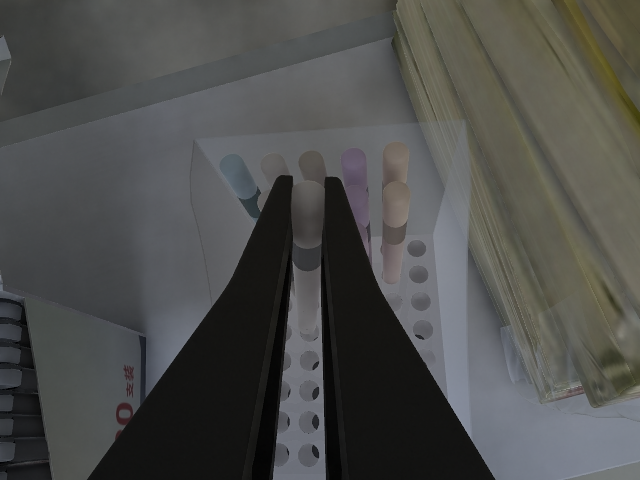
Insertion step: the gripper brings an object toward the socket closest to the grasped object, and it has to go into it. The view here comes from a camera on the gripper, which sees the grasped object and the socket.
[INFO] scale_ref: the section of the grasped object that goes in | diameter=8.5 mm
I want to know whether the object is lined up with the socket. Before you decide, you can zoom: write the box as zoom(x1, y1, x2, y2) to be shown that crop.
zoom(250, 280, 350, 380)
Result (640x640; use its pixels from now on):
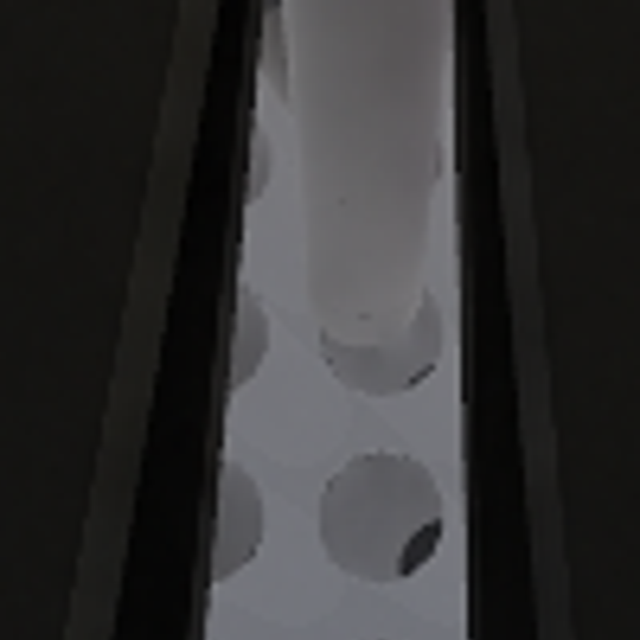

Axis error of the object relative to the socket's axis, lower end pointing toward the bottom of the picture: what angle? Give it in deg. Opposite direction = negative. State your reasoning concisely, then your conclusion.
Lower end at (364,293)
50 mm back along its center line: (366,125)
If it were straight, that would be at (235,138)
The difference has a component of 11.6 px toward the top of the picture
At about 16.62 px/mm, that's 11.6 / 16.62 = 0.7 mm
Its tail end leans asin(0.7 / 50) = 1° that way, so its lower end points toward the bottom of the picture
Answer: 1

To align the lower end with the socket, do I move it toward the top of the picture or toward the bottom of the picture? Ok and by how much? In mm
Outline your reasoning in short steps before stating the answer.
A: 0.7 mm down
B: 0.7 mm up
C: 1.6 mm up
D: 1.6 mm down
Lower end at (364,293), socket at (381,332)
Gap along the axis ≈ 7.4 mm
Pushed straight in, it lands at (378,311)
Its miss has a component of 20.7 px toward the top of the picture
Scale that way ≈ 13.08 px/mm
Offset = 20.7 / 13.08 = 1.6 mm
Answer: D

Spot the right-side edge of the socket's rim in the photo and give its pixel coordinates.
(444,330)

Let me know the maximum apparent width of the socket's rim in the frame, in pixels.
128

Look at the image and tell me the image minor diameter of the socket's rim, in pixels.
123

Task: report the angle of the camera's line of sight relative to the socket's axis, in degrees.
13

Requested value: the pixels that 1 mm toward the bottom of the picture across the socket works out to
13.1

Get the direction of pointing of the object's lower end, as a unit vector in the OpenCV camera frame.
[-0.03, 0.37, 0.93]
